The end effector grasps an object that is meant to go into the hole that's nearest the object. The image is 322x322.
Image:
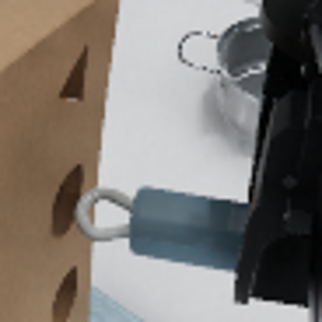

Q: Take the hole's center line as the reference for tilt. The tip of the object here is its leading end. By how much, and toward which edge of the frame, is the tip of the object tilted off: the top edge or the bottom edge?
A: 8° toward the bottom edge
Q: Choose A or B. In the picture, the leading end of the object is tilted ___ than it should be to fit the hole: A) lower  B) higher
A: A
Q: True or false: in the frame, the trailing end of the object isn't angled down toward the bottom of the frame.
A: True
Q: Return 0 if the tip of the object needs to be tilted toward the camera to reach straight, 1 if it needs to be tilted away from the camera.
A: 1
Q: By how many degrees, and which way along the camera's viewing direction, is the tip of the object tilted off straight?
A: 5° toward the camera
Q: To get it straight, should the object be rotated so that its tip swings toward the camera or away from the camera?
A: Away from the camera
